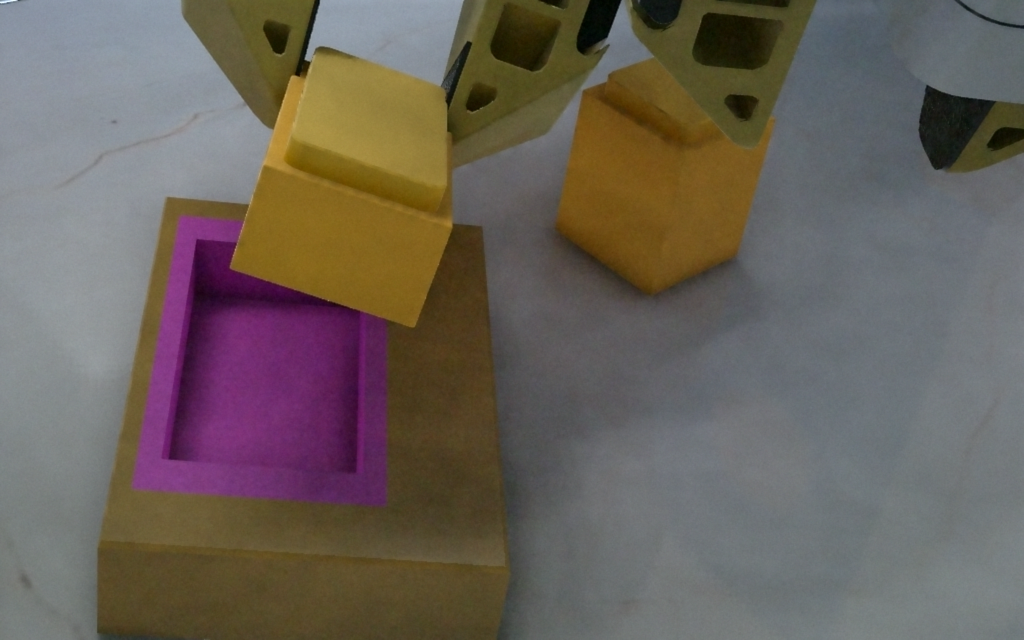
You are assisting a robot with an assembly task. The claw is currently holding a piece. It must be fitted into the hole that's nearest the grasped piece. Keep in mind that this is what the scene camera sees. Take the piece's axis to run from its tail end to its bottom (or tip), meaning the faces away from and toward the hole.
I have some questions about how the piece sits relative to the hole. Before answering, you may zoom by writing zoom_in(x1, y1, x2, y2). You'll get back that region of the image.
zoom_in(10, 20, 630, 640)
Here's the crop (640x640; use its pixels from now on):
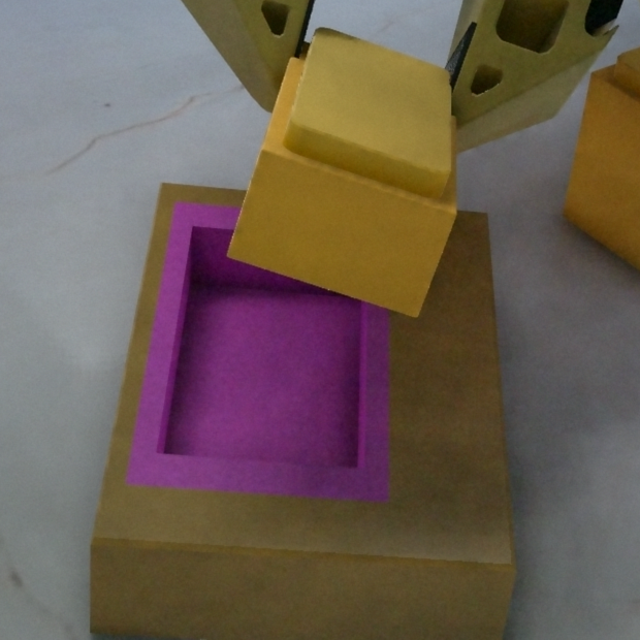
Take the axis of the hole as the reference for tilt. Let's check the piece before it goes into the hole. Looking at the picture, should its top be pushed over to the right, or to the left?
Left
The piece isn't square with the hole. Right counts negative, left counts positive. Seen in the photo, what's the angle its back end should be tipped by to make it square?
12°
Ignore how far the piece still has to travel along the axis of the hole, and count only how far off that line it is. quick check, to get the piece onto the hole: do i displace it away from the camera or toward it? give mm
toward the camera, 3 mm
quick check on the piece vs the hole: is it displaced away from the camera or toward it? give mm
away from the camera, 3 mm
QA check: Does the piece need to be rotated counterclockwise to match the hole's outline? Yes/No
Yes
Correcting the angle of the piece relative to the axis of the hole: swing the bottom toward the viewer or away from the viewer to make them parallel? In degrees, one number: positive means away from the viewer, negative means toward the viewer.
12
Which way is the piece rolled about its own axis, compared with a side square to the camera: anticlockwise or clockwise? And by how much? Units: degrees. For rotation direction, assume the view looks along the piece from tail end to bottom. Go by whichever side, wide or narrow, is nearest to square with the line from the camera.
Anticlockwise, 3°
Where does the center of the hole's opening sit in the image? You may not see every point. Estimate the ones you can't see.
(271, 337)
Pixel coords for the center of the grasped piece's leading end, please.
(335, 215)
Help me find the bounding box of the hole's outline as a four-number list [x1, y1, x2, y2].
[155, 225, 368, 468]
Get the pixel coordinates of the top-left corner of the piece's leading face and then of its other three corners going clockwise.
(266, 129), (423, 182), (417, 318), (226, 257)
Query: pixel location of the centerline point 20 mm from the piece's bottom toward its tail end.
(371, 113)
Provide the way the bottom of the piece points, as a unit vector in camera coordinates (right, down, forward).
[-0.35, 0.86, 0.37]
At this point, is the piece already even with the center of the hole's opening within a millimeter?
No
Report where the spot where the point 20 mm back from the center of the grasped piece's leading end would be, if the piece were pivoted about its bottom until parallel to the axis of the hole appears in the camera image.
(345, 118)
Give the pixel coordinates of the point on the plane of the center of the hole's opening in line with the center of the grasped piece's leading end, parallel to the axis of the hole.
(322, 333)
